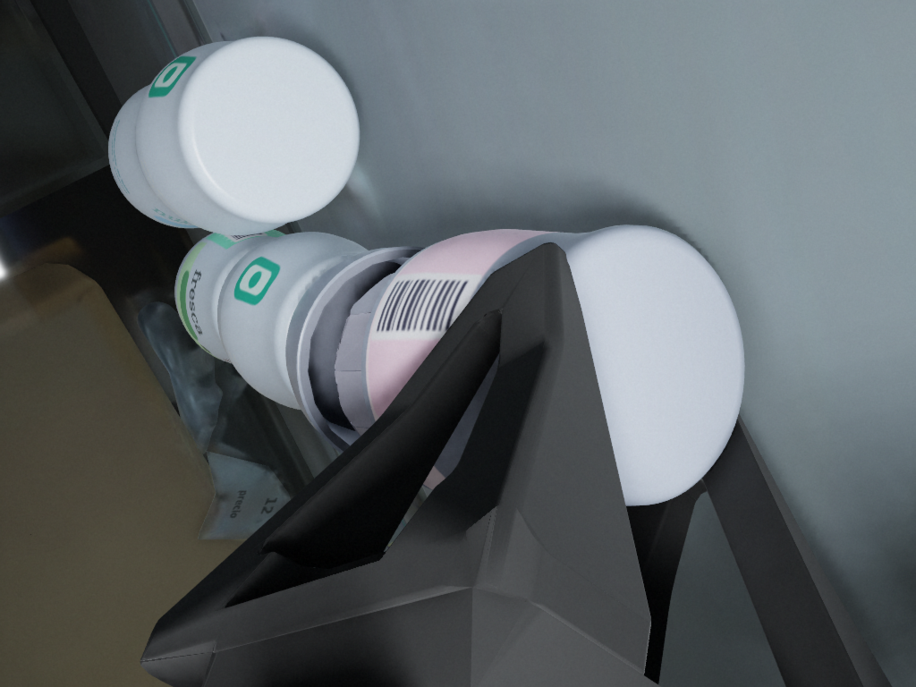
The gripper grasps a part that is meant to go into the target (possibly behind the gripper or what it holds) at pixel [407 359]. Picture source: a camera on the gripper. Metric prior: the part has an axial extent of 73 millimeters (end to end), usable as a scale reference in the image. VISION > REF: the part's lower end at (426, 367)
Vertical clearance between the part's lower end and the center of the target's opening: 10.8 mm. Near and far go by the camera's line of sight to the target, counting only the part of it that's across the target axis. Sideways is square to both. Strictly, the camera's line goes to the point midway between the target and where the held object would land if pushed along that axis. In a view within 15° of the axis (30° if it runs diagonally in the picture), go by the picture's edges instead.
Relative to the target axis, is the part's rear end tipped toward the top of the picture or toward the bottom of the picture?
up

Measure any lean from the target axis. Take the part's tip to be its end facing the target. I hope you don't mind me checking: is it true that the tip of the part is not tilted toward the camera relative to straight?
No

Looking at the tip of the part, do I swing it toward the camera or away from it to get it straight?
Away

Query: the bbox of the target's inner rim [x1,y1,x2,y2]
[308, 257, 497, 459]

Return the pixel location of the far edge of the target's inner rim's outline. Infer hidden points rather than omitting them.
(490, 392)

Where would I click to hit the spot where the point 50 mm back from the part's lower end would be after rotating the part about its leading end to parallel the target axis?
(538, 412)

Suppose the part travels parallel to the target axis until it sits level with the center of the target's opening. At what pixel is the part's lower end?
(407, 360)
